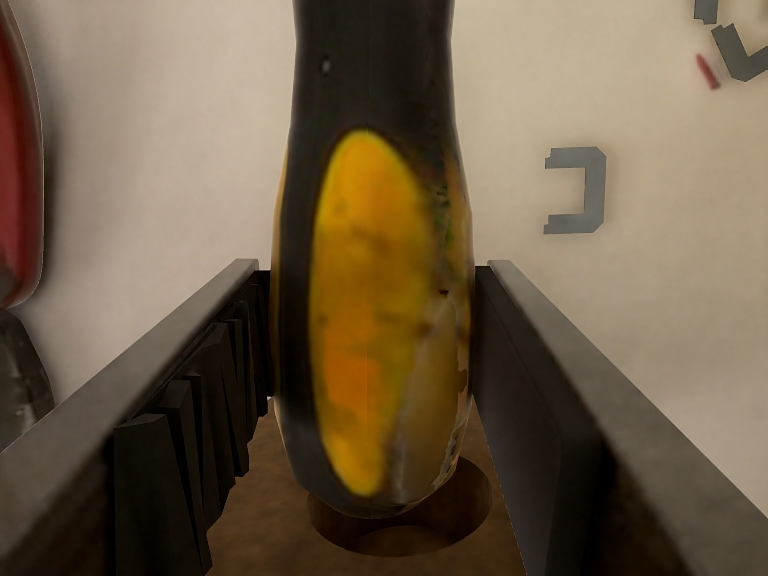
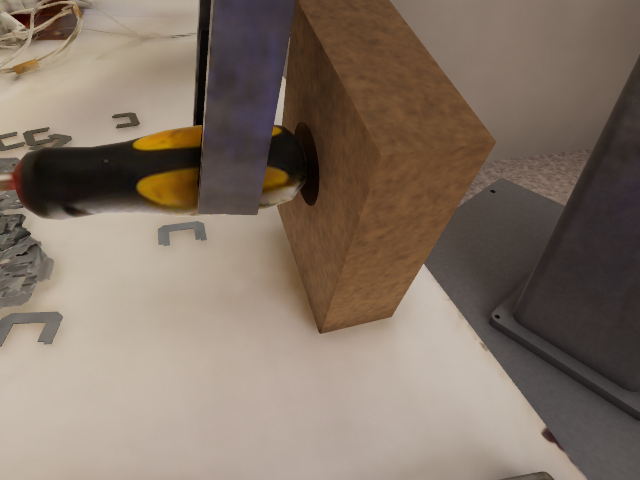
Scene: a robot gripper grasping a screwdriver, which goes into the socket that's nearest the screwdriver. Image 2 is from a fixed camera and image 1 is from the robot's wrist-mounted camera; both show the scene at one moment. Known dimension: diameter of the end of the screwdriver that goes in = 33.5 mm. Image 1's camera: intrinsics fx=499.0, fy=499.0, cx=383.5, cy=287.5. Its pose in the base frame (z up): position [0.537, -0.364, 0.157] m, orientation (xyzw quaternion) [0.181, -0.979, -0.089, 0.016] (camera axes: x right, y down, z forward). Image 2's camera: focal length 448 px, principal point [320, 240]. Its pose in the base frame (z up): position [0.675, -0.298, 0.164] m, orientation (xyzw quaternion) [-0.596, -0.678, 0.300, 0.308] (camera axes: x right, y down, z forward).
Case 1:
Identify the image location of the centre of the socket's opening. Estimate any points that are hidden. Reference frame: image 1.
[399, 491]
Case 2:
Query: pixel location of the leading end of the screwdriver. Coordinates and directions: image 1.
[372, 493]
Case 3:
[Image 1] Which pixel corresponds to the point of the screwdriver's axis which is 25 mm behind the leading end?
[374, 358]
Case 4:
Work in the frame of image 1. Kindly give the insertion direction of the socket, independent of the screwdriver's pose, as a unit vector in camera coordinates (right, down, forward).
[0.07, 0.98, 0.18]
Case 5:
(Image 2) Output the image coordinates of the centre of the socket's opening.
[305, 164]
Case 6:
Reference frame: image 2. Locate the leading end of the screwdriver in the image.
[303, 162]
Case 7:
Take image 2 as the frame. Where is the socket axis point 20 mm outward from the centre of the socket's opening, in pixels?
[257, 170]
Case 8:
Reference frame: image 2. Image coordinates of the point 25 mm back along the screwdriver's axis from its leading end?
[239, 168]
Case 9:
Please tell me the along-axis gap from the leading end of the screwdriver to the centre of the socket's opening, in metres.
0.0024
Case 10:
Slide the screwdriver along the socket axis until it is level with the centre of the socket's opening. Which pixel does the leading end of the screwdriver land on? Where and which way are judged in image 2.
[309, 161]
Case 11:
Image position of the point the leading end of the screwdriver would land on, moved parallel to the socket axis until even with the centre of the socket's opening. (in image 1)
[373, 505]
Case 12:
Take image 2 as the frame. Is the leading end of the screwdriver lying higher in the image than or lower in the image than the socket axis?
higher
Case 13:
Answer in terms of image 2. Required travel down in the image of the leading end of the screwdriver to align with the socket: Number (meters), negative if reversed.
0.0009
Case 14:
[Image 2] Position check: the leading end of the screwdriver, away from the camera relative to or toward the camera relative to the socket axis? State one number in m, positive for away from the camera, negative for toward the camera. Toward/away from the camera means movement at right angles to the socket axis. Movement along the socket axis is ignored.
-0.0060
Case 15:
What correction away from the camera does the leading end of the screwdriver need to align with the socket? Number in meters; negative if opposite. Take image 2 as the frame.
0.0060
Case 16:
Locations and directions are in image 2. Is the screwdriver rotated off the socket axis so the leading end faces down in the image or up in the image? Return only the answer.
down
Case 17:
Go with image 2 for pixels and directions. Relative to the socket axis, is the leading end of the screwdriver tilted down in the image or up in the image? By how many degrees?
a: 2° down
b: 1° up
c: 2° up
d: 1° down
a
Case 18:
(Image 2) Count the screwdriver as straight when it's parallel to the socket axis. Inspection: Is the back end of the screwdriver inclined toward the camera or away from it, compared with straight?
The back end is inclined 5° away from the camera.
